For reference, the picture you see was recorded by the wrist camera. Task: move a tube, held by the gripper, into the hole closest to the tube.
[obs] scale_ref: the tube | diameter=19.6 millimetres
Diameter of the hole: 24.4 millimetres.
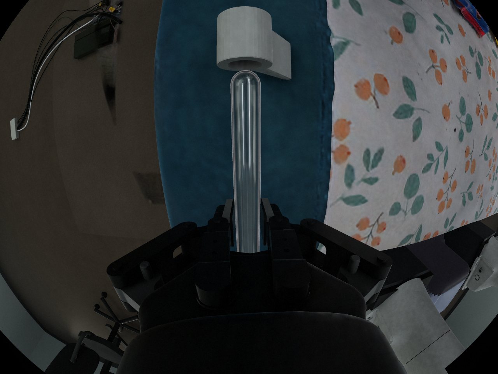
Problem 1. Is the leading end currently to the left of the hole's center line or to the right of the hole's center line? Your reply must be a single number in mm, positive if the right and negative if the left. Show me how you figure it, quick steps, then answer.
Leading end at (245,70), hole at (244,65)
Gap along the axis ≈ 6.1 mm
Pushed straight in, it lands at (245,61)
Its miss has a component of 0.6 px to the right
Scale that way ≈ 1.5 px/mm
Offset = 0.6 / 1.5 = 0.4 mm
=> 0.4
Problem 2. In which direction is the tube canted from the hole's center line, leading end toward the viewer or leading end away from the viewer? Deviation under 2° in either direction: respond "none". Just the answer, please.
Toward
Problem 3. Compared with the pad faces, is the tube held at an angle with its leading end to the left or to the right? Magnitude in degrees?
0°
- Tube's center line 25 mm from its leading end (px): (245,107)
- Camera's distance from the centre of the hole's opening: 14.6 cm
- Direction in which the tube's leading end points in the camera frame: [-0.01, -0.92, -0.38]
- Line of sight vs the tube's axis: 79°
